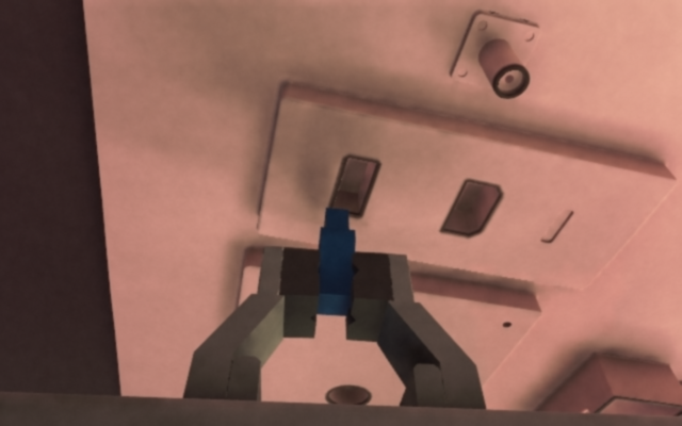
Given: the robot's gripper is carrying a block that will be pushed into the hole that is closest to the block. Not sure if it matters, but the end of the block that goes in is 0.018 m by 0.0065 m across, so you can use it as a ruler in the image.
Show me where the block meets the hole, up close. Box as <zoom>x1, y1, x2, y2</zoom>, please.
<zoom>210, 100, 460, 350</zoom>
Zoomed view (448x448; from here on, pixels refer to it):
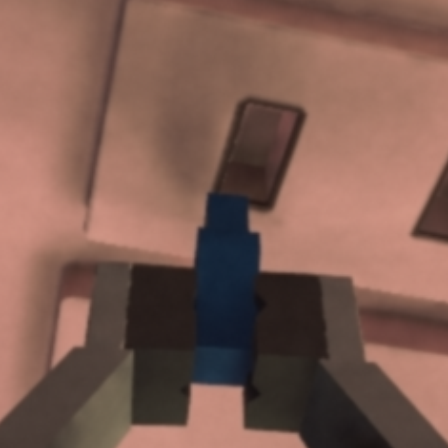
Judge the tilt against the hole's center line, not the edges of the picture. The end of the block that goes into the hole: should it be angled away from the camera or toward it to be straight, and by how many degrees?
Away from the camera, 4.6°
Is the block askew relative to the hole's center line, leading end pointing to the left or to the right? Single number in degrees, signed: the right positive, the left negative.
-0.3
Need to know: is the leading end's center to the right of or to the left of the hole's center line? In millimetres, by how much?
left, 6 mm
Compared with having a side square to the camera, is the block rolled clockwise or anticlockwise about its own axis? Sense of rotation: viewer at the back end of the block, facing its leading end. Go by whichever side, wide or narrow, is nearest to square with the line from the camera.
clockwise
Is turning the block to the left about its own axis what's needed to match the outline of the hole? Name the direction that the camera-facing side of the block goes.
no
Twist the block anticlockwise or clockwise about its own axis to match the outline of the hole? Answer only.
clockwise
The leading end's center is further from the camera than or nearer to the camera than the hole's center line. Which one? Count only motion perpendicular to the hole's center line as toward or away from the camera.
further
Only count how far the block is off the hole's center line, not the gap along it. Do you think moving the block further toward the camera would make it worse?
No
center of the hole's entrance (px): [257, 157]
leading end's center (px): [222, 232]
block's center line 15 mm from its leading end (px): [222, 306]
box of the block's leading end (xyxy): [199, 192, 248, 268]
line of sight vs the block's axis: 48.1°
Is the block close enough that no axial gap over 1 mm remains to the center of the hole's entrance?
no
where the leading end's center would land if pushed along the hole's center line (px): [223, 197]
